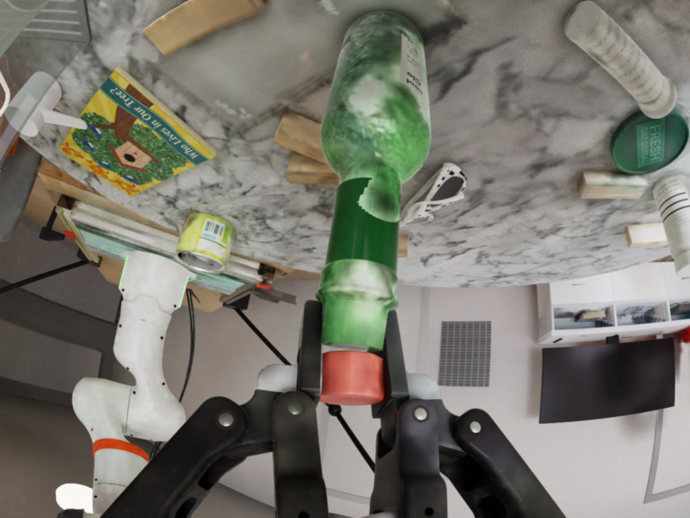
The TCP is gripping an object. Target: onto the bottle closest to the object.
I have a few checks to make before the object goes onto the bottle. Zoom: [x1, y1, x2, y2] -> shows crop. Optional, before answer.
[300, 300, 430, 430]
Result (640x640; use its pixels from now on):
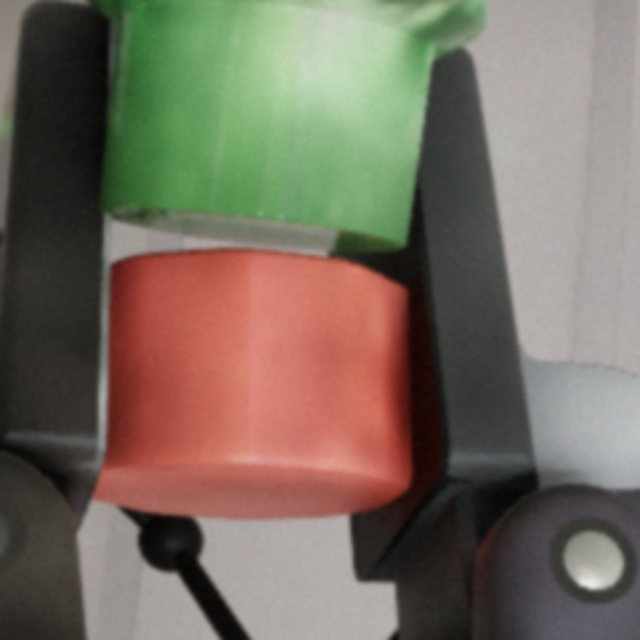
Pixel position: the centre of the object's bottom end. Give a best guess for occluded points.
(241, 298)
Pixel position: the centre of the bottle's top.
(252, 233)
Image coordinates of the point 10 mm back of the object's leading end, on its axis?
(237, 434)
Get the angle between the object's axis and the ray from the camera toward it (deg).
73
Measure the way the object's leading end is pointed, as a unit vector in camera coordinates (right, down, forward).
[0.03, -0.82, 0.58]
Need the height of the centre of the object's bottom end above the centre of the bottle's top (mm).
4
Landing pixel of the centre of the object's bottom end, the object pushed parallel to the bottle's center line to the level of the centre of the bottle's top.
(248, 244)
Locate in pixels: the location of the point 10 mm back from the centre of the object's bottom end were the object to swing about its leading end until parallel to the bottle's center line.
(224, 436)
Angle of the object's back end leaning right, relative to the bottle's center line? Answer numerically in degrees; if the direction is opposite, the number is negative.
5
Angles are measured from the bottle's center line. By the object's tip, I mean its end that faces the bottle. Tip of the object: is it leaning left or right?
Left.
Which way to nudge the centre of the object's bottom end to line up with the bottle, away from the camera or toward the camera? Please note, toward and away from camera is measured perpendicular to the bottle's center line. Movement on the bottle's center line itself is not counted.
Toward
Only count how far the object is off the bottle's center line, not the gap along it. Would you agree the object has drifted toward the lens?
No
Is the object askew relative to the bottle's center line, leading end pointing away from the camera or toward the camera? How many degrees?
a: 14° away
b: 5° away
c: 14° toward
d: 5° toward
a
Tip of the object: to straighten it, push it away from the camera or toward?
Toward
